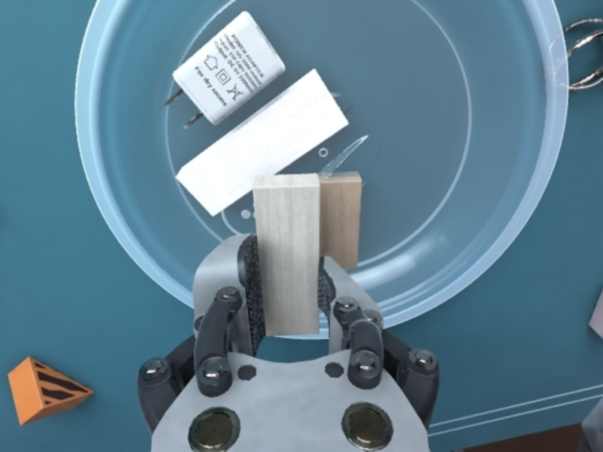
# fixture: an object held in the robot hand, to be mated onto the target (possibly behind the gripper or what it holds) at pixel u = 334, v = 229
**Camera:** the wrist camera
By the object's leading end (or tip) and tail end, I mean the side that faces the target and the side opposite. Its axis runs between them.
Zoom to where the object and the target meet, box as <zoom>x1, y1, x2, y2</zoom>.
<zoom>190, 80, 440, 330</zoom>
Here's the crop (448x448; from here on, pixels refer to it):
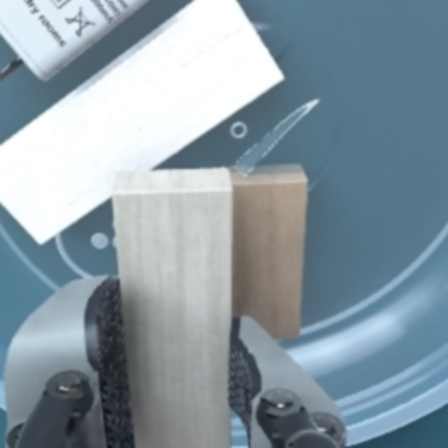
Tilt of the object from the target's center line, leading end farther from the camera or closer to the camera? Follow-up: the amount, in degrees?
1° farther
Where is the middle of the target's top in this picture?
[259, 267]
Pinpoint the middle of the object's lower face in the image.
[178, 311]
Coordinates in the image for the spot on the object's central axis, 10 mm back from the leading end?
[178, 331]
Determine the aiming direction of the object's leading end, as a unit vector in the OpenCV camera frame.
[-0.03, -0.49, 0.87]
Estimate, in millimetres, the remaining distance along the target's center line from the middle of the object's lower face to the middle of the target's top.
21 mm
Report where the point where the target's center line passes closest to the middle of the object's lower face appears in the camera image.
[267, 303]
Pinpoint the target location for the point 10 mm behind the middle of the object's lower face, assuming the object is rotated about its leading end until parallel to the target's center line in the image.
[178, 331]
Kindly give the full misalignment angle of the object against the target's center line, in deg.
1
